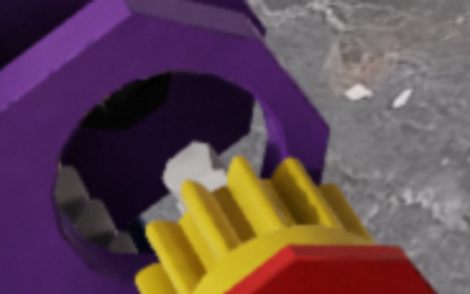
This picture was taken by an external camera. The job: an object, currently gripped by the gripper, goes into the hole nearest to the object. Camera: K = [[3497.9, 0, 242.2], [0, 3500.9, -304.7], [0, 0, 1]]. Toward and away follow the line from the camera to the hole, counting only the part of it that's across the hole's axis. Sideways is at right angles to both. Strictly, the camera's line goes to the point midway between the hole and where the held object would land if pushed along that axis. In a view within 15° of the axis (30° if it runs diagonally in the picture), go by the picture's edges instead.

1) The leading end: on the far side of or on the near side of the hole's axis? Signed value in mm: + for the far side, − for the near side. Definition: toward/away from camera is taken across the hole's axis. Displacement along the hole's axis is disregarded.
3

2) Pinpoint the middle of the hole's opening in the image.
(114, 76)

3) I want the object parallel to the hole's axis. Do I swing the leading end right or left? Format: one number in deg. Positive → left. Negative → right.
-1

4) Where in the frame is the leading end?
(190, 162)

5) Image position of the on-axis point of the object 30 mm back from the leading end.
(264, 286)

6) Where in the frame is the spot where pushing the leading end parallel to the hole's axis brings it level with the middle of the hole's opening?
(144, 80)

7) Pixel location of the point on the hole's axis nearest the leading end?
(159, 159)
